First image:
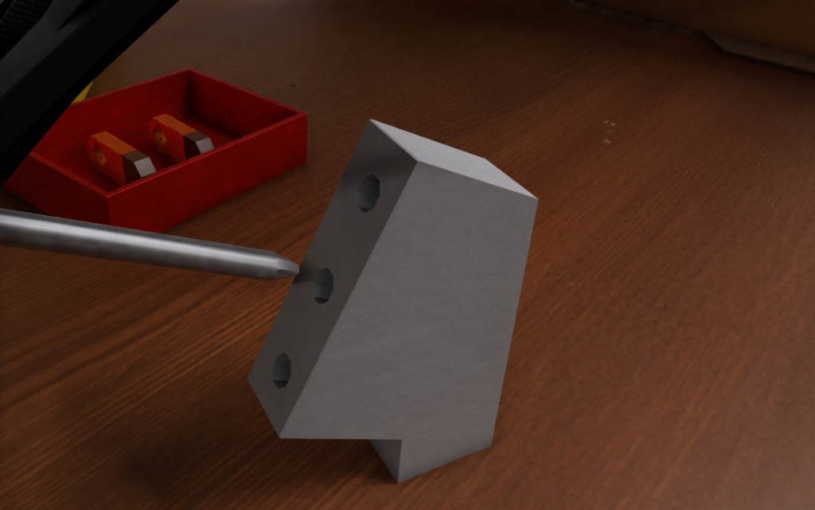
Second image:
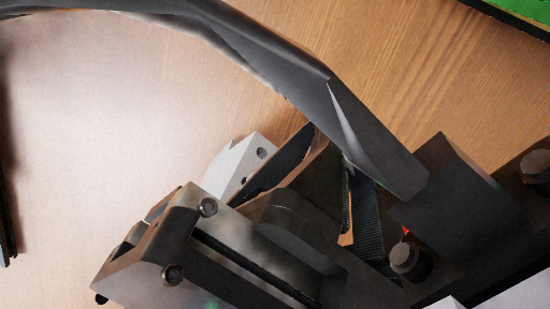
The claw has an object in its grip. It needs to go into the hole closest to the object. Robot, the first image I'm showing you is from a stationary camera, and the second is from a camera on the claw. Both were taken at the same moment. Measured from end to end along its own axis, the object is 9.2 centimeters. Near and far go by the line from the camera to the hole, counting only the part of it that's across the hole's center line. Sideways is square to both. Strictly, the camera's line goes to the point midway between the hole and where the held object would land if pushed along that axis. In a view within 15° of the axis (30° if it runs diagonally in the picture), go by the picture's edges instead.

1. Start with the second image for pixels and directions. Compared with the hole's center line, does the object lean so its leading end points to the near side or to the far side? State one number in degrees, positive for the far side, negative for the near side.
-1
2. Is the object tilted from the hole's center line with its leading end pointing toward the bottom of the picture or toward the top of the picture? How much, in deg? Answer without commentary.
1° down
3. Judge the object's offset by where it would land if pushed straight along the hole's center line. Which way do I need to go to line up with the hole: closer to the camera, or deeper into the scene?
Deeper into the scene.
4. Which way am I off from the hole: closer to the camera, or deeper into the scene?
Closer to the camera.
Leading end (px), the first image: (297, 270)
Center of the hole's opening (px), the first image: (323, 286)
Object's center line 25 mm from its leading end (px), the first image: (199, 256)
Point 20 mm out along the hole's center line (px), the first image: (253, 274)
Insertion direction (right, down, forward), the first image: [0.75, 0.16, 0.64]
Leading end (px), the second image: (247, 180)
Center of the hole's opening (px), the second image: (247, 183)
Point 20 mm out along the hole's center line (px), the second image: (263, 174)
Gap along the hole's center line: 1.3 cm
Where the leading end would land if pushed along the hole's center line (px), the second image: (237, 186)
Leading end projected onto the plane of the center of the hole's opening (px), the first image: (340, 278)
